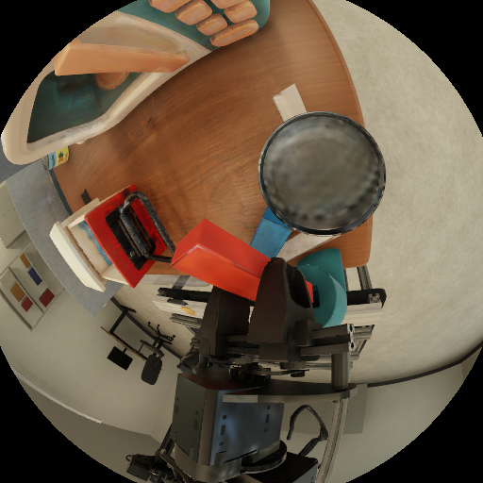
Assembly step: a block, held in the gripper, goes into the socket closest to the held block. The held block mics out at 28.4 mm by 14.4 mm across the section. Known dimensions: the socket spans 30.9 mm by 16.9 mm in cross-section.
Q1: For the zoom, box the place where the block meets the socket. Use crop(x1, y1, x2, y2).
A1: crop(140, 180, 370, 410)
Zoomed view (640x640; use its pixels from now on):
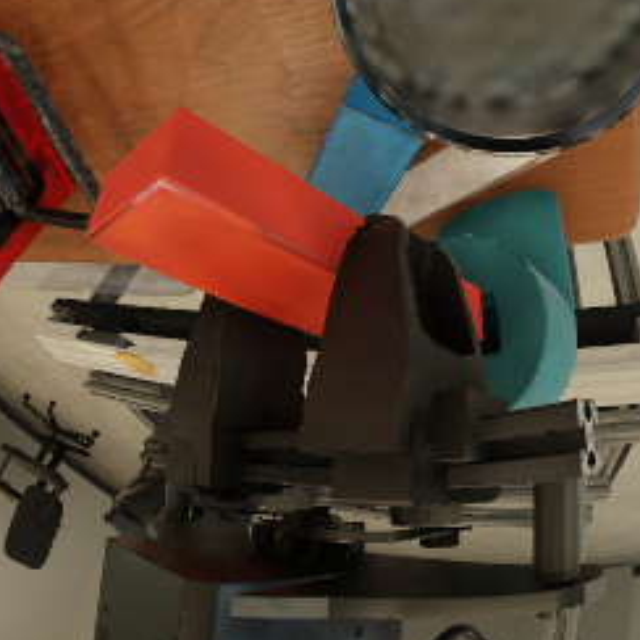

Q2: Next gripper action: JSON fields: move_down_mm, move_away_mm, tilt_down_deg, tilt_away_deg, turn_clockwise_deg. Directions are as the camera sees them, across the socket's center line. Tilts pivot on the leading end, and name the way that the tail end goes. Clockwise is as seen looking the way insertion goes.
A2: {"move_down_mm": 0.3, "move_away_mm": 0.1, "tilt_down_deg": 1, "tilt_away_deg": -6, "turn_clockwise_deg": 1}

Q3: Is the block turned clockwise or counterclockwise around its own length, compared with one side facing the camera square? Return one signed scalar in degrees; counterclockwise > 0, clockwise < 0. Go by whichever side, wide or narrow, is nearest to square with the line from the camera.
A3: +33

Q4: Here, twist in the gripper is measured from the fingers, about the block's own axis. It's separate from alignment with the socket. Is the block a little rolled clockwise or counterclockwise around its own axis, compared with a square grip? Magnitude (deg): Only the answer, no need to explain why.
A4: 0°
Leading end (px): [435, 327]
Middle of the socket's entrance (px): [446, 333]
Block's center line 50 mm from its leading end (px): [297, 263]
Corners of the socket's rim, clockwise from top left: [397, 315], [494, 290], [501, 352], [399, 371]
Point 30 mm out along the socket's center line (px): [387, 309]
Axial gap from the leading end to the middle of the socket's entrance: 0.0068 m
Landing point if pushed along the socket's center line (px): [447, 332]
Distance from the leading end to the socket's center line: 0.0004 m
